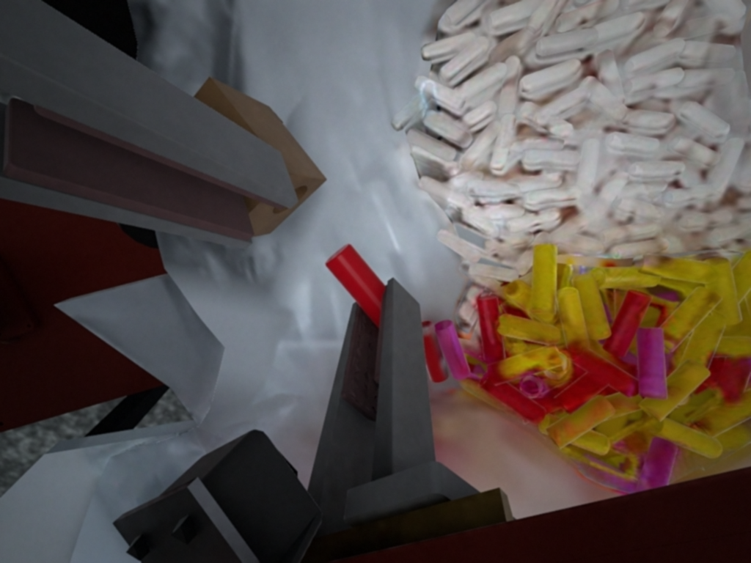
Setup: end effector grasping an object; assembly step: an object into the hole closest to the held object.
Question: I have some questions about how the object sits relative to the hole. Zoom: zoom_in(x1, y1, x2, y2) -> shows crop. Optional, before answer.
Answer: zoom_in(250, 150, 440, 340)
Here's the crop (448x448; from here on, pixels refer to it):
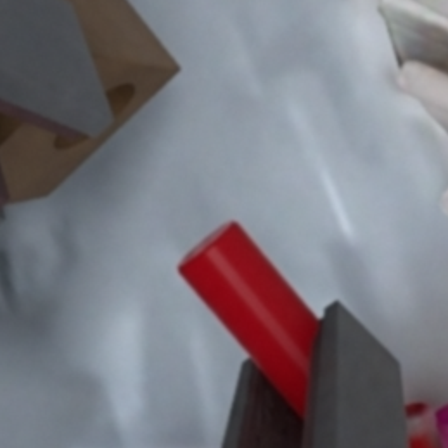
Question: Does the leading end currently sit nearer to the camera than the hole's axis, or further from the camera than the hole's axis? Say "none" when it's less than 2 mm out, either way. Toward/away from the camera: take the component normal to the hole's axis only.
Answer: nearer
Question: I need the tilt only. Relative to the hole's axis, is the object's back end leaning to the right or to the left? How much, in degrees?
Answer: right, 1°
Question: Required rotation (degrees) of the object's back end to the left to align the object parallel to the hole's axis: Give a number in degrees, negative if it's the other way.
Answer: 1
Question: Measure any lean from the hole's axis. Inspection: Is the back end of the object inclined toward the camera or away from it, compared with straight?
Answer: The back end is inclined 11° away from the camera.
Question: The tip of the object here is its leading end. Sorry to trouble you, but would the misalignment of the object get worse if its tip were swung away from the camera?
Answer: No
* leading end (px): (204, 243)
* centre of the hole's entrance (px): (95, 117)
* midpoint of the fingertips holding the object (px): (320, 365)
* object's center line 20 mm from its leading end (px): (270, 321)
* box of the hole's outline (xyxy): [53, 83, 135, 149]
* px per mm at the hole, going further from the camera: 1.5
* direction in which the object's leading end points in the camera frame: [-0.62, -0.75, -0.24]
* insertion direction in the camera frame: [-0.62, -0.78, -0.05]
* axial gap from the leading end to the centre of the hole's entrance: 0.0332 m
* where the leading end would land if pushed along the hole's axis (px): (93, 104)
